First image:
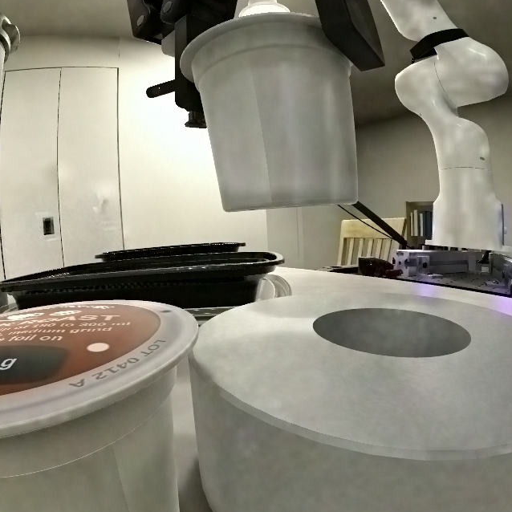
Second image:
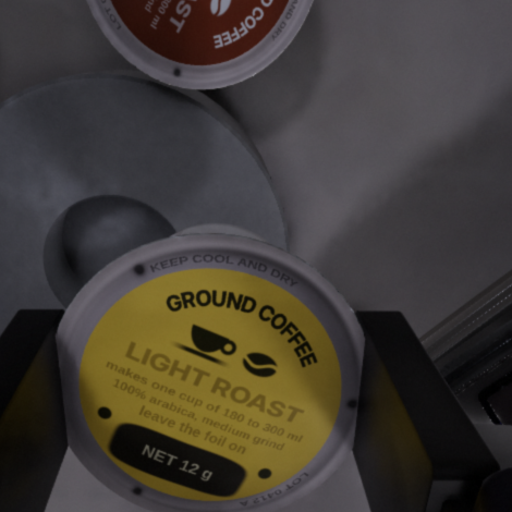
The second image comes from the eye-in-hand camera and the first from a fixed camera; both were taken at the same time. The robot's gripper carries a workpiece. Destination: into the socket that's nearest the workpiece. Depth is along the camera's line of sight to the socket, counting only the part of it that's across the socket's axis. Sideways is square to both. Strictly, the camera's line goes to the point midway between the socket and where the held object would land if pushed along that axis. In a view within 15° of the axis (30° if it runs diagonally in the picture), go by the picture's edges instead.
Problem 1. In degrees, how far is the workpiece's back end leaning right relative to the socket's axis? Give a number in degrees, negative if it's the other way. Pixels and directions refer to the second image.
-2
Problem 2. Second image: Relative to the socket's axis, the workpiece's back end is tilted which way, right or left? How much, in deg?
2° left
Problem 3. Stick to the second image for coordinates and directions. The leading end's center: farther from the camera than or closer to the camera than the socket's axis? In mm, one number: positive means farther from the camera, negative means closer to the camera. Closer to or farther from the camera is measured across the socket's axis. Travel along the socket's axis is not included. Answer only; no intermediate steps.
-10.2
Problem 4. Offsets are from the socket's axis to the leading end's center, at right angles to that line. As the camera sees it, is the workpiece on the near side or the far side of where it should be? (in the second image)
the near side
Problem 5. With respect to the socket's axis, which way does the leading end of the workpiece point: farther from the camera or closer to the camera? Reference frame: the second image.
farther
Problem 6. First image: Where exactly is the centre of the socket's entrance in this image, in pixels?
x=392, y=326
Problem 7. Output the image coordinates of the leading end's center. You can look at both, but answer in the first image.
x=290, y=207
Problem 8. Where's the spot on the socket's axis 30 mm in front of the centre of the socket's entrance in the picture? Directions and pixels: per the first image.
x=394, y=201
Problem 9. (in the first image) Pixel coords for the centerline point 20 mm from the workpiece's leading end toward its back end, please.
x=282, y=136
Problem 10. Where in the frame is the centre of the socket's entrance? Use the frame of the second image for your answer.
x=115, y=267
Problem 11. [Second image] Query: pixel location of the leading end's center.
x=215, y=302
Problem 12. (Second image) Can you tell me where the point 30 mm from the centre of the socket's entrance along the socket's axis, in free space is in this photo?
x=94, y=312
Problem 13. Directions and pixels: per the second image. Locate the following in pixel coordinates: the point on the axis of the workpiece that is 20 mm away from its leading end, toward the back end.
x=213, y=334
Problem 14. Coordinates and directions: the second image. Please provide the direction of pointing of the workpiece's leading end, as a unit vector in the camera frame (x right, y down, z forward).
[0.01, -0.39, 0.92]
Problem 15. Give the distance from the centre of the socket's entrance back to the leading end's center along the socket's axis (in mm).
29.8
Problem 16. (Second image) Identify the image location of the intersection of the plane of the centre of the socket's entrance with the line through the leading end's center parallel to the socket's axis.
x=216, y=258
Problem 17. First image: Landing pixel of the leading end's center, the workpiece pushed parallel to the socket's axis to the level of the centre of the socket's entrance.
x=293, y=313
